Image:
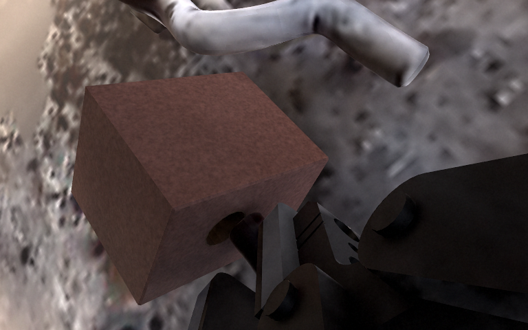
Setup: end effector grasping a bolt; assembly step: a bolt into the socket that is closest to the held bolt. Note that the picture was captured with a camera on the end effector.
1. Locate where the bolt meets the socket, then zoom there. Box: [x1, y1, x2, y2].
[210, 190, 320, 300]
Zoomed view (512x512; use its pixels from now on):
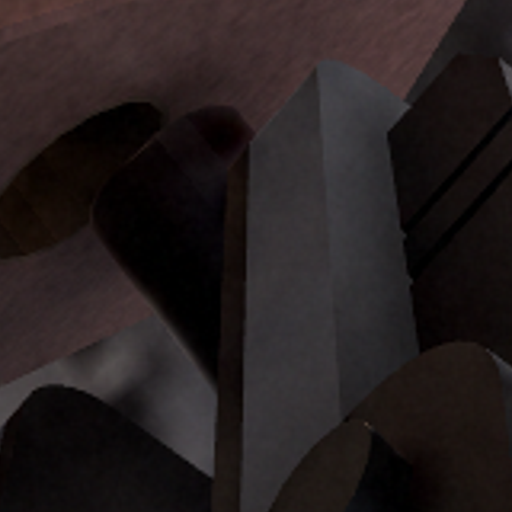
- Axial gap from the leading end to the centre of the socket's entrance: 0.6 mm
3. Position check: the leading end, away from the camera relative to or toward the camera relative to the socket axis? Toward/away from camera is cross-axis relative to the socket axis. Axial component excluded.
Away
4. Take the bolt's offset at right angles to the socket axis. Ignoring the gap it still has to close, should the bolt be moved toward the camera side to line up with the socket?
Yes
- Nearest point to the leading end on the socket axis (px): [81, 189]
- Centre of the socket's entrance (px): [74, 181]
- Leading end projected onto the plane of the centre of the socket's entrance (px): [156, 157]
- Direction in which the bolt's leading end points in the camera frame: [-0.59, -0.69, 0.42]
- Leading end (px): [163, 165]
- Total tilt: 1 deg
